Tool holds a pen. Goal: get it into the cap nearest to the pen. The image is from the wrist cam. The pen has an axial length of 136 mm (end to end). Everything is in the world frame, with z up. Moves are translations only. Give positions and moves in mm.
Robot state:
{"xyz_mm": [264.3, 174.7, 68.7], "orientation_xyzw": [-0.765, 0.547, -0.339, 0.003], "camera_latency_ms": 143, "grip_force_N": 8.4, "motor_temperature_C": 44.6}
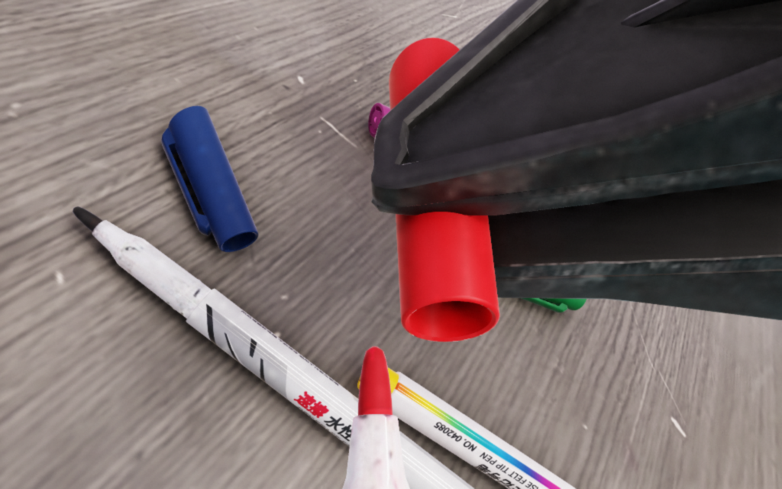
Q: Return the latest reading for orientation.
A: [-0.765, 0.547, -0.339, 0.003]

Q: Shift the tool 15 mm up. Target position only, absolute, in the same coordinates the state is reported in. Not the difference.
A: [264.3, 174.7, 83.7]
